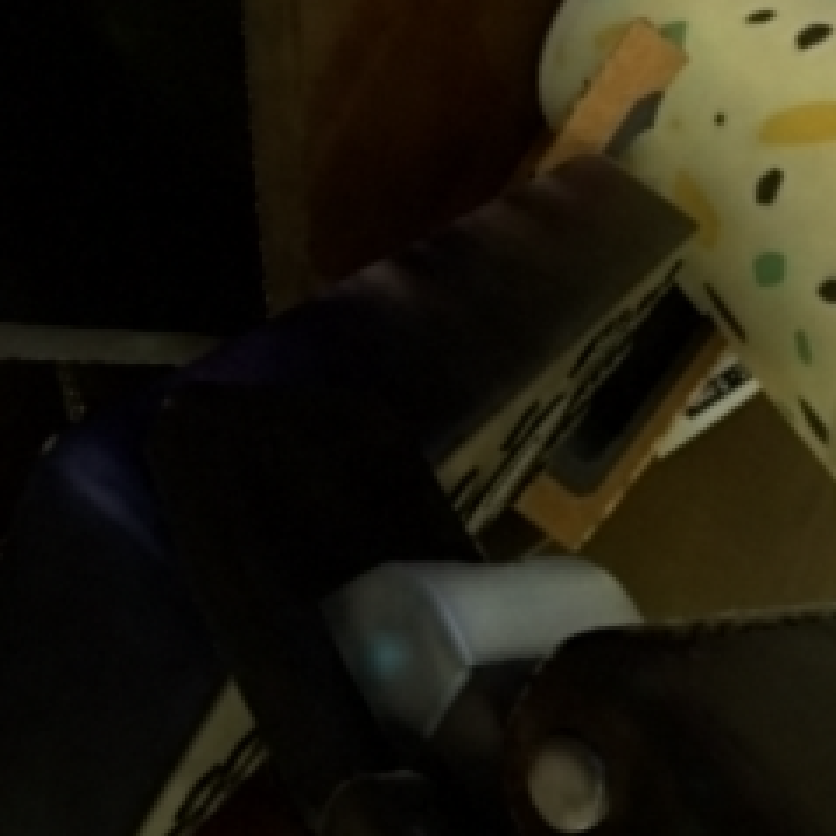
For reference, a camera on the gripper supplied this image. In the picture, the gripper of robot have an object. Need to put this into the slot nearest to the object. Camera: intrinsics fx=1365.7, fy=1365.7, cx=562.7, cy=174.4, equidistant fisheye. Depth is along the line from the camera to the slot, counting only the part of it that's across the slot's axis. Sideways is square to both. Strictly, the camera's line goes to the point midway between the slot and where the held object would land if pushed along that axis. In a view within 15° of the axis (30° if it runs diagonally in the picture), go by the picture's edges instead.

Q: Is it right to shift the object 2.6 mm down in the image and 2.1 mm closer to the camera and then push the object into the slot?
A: No. Swing the object's tail end 4° up in the image and 5° closer to the camera, pivoting on its leading end. Then make that move, and slide it straight in.
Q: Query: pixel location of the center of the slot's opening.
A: (618, 298)
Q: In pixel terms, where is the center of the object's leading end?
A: (569, 310)
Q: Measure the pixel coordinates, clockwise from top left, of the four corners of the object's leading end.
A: (592, 148), (705, 227), (549, 459), (447, 384)
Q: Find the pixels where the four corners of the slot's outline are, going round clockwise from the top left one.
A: (646, 117), (778, 212), (591, 469), (471, 375)
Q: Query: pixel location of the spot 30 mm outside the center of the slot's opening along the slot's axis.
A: (571, 327)
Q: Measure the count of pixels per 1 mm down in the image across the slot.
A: 5.3
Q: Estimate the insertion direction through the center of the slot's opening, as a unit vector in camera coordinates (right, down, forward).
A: [0.30, -0.08, 0.95]
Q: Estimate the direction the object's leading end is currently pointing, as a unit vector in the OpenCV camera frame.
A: [0.33, -0.19, 0.92]
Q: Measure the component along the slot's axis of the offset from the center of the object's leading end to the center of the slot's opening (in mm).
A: 20.8 mm
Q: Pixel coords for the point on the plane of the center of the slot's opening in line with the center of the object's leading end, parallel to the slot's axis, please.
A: (602, 291)
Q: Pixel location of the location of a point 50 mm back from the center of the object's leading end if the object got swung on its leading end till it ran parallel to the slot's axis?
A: (464, 370)
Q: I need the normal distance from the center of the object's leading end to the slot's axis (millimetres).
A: 3.4 mm
